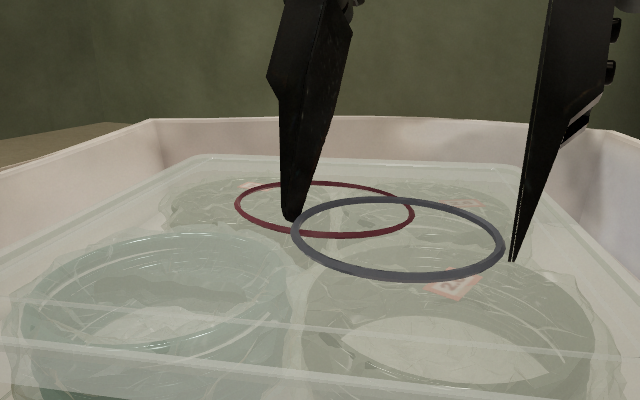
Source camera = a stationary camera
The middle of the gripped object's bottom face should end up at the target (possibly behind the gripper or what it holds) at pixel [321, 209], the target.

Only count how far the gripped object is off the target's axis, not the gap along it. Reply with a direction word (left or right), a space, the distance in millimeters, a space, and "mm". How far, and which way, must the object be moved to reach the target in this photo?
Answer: left 20 mm
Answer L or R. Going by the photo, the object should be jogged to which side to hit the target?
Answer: L
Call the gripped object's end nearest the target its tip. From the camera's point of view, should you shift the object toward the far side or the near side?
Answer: The far side
